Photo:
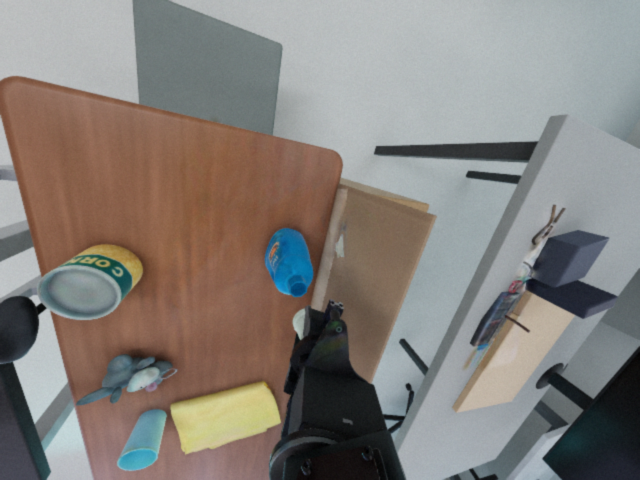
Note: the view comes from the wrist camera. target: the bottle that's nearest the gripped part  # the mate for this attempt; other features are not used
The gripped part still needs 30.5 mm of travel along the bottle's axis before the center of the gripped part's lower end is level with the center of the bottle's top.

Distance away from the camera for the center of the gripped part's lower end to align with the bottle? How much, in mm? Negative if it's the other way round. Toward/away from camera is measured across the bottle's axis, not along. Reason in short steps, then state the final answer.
Leading end at (305, 319), bottle at (298, 289)
Gap along the axis ≈ 30.5 mm
Pushed straight on, it lands at (299, 299)
Its miss has a component of 10.1 px further from the camera
Scale that way ≈ 0.75 px/mm
Offset = 10.1 / 0.75 = 13.5 mm
Answer: -13.5
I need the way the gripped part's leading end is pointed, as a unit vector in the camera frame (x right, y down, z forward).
[-0.28, -0.30, 0.91]
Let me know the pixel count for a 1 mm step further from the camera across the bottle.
0.8
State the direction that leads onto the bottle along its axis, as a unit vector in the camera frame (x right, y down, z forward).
[-0.29, -0.37, 0.89]
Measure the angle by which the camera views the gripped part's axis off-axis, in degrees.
40
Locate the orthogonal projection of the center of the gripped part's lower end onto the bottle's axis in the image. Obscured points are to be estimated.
(305, 307)
